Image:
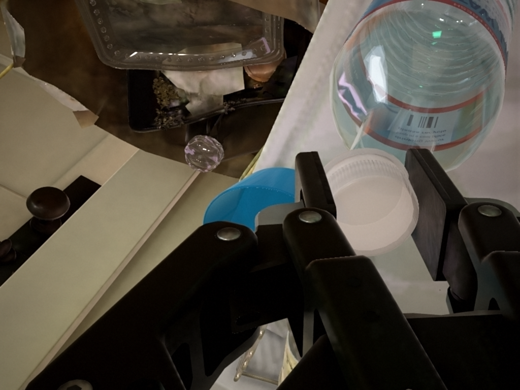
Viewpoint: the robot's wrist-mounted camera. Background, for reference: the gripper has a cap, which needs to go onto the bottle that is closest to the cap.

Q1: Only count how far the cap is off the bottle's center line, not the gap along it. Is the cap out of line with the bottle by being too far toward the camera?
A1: No
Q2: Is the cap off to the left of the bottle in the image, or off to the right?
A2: It's off to the left.
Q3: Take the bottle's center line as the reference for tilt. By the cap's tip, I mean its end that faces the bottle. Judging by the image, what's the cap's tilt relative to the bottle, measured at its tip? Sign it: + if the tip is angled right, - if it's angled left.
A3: -20°
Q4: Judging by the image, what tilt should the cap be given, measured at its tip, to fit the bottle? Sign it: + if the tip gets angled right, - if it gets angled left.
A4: 20°
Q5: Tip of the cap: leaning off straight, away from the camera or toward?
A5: Away
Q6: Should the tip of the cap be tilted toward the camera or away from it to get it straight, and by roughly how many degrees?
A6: Toward the camera, 12°
